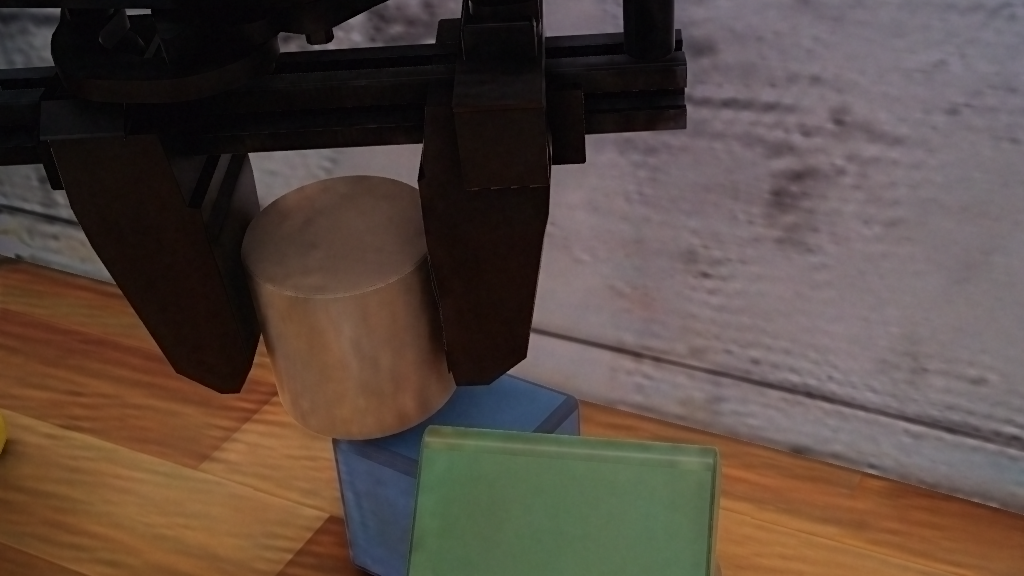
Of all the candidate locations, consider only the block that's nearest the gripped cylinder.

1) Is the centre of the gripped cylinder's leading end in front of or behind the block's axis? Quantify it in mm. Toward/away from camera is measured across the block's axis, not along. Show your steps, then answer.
Bottom at [370, 375], block at [456, 413]
Gap along the axis ≈ 8.2 mm
Pushed straight on, it lands at [376, 416]
Its miss has a component of 7.3 px away from the viewer
Scale that way ≈ 3.68 px/mm
Offset = 7.3 / 3.68 = 2.0 mm
Answer: behind, 2.0 mm
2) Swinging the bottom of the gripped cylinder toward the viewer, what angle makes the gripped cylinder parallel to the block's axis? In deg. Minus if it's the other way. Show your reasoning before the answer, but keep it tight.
If it were straight, the gripped cylinder would be seen about 56° from end-on
It's seen about 48° from end-on
Its upper end leans 56 - 48 = 8° toward the viewer, so its bottom points away from the viewer
Answer: +8
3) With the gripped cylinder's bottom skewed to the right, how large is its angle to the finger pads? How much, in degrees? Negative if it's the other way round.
0
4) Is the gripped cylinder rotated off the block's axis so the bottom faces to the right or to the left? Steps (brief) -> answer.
Bottom at [370, 375]
20 mm back along its center line: [350, 277]
If it were straight, that would be at [356, 266]
The difference has a component of 6.3 px to the left
At about 6.71 px/mm, that's 6.3 / 6.71 = 0.9 mm
Its upper end leans asin(0.9 / 20) = 3° that way, so its bottom points to the right
Answer: right
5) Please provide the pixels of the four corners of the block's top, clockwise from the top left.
[327, 434], [432, 345], [581, 393], [483, 494]
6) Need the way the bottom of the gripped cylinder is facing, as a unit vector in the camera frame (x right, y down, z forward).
[0.08, 0.77, 0.63]
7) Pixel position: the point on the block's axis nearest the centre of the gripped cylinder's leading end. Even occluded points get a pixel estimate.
[451, 372]
